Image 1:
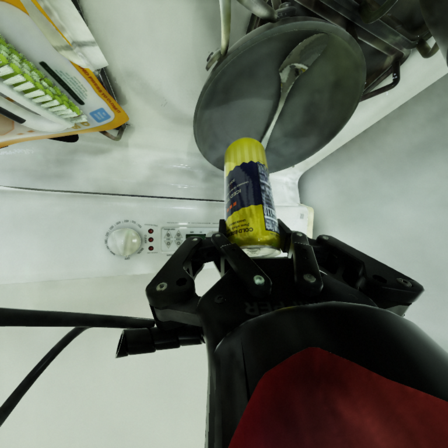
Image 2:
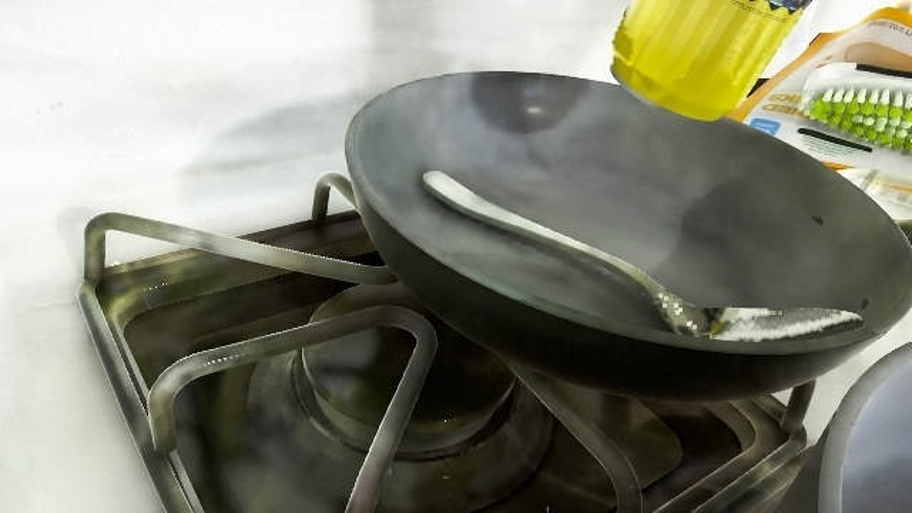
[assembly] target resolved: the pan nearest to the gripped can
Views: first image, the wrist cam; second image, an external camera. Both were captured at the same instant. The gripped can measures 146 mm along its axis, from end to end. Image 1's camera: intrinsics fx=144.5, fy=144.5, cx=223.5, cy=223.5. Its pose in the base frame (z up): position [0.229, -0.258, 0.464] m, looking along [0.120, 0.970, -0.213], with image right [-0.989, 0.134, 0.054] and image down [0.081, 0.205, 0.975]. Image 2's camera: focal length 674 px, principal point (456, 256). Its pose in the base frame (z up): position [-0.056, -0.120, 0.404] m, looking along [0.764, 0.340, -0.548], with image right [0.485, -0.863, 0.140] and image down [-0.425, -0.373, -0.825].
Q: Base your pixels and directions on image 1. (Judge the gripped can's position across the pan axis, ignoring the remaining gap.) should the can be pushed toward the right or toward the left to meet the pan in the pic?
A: toward the right

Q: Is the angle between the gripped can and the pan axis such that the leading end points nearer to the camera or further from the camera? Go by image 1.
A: Further

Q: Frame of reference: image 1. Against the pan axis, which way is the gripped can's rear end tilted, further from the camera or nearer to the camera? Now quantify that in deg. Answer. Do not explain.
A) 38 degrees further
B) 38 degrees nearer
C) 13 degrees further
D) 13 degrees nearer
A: D

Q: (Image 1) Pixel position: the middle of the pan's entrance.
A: (266, 136)

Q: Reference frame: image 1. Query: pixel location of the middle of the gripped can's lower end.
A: (243, 152)

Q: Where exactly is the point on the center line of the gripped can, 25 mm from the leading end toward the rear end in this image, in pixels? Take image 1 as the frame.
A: (245, 165)

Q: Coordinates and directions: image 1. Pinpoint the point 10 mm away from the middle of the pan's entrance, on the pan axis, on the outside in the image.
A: (267, 142)

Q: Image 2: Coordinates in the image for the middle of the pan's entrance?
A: (621, 168)

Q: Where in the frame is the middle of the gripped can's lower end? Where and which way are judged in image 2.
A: (662, 91)

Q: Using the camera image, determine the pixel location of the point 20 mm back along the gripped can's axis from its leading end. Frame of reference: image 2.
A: (689, 45)

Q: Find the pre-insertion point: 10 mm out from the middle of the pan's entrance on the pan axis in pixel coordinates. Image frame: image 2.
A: (629, 143)

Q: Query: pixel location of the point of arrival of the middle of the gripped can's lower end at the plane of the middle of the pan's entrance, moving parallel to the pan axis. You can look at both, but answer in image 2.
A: (646, 141)

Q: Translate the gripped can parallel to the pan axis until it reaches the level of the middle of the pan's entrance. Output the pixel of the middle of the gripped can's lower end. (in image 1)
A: (242, 139)

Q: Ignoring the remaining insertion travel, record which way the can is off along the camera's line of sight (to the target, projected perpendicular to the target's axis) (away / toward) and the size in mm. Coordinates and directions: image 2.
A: Away, 33.6 mm

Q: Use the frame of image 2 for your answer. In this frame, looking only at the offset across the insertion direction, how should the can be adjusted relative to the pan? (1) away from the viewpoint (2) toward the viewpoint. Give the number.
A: 2

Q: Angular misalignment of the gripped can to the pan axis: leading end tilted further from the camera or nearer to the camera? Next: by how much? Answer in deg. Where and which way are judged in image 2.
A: 1 degree further
